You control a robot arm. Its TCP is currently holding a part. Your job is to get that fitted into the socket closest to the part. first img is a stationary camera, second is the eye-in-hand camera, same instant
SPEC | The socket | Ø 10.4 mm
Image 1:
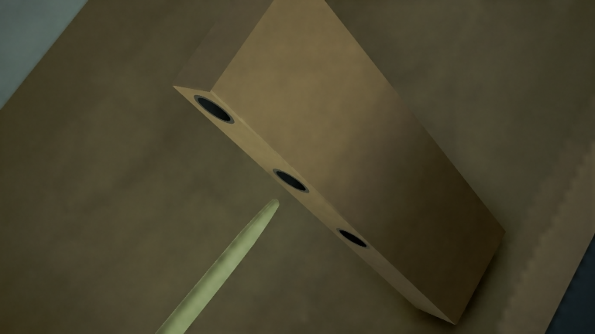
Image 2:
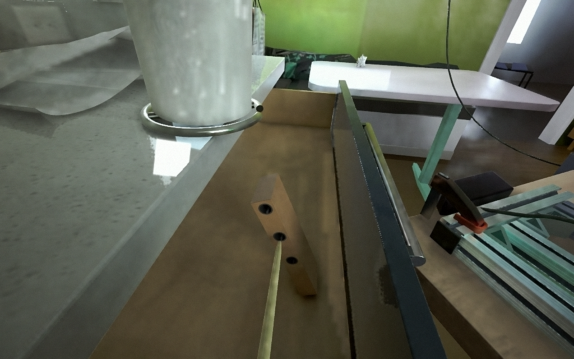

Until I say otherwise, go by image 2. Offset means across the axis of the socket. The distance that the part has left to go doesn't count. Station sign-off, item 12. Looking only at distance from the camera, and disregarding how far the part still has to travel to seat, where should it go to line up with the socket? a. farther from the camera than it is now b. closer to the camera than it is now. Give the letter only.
a
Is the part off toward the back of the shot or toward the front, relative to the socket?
Toward the front
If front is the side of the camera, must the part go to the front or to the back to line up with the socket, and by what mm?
To the back, 3 mm.
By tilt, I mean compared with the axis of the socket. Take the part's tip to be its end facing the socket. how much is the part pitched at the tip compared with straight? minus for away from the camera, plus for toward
-17.7°
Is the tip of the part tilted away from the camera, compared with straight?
Yes
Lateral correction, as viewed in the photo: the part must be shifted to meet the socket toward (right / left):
Left
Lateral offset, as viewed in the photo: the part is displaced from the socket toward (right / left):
Right
